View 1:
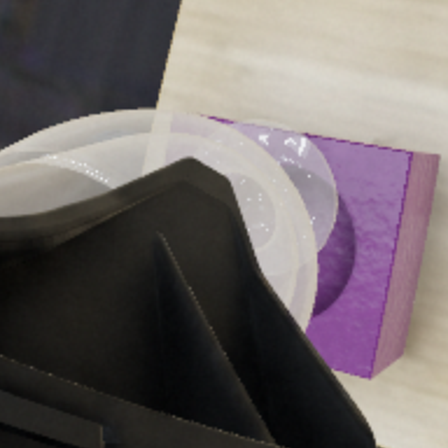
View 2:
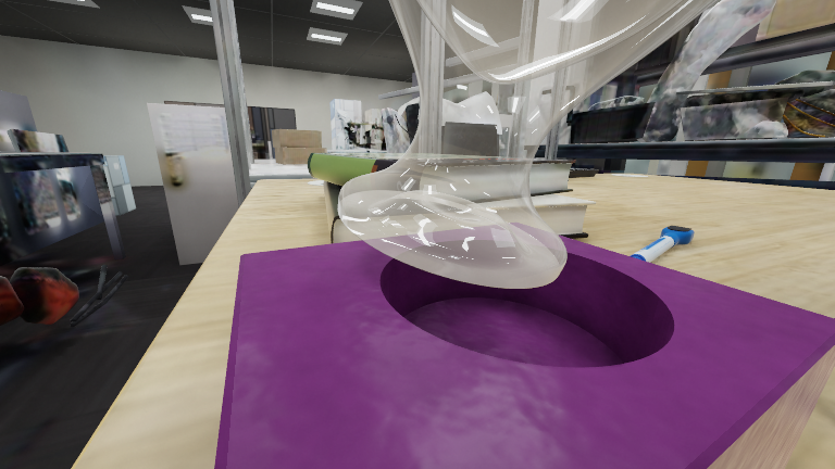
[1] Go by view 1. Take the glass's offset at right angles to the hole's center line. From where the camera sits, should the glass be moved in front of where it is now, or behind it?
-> in front

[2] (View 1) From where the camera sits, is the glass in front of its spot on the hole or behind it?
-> behind

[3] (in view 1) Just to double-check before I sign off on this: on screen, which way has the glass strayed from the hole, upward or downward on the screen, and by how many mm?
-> Upward, 18.0 mm

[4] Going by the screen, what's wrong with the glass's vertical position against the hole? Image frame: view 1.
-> It's high

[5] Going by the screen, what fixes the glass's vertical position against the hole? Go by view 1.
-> Bring it lower

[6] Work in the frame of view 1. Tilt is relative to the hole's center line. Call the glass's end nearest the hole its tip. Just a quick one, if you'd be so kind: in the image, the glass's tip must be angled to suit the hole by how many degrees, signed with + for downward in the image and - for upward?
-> +13°

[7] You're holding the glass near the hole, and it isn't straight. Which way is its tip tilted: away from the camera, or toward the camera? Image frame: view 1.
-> away

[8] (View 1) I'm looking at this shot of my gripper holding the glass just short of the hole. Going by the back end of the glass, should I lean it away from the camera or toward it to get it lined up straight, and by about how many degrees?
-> Away from the camera, 6°

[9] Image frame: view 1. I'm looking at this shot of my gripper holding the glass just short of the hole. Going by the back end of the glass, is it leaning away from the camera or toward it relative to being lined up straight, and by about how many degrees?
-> Toward the camera, 6°
